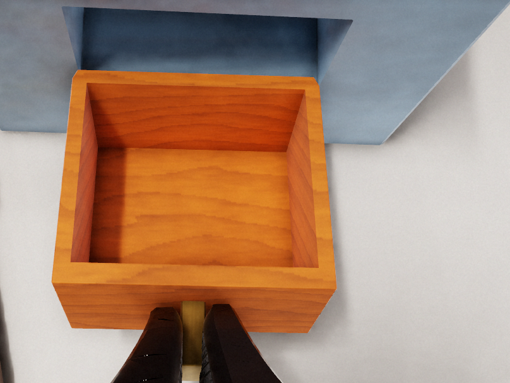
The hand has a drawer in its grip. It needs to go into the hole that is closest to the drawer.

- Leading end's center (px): (194,109)
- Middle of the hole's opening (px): (203,52)
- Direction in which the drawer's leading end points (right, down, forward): [0.01, -0.93, 0.37]
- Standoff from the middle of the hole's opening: 4.4 mm
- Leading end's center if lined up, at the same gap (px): (203,71)
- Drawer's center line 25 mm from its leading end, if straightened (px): (191,211)
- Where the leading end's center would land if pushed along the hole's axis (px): (194,91)
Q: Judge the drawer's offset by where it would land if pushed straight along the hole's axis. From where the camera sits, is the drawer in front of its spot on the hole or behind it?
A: behind
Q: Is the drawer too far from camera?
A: Yes
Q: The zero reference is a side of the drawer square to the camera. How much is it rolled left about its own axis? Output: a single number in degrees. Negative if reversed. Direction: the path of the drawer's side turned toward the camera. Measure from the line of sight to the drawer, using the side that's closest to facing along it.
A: -2
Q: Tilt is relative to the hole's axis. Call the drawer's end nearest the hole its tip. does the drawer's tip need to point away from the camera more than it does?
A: no
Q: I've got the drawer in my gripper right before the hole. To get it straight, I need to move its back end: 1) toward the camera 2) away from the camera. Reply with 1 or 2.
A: 2
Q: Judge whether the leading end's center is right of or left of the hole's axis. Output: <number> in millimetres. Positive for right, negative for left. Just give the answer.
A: -1.9
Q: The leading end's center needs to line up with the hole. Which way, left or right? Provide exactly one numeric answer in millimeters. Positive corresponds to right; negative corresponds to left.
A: 1.9
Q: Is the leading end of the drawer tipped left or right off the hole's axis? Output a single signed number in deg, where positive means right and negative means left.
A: -1
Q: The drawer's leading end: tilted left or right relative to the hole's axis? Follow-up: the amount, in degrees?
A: 1° left
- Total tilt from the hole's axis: 14°
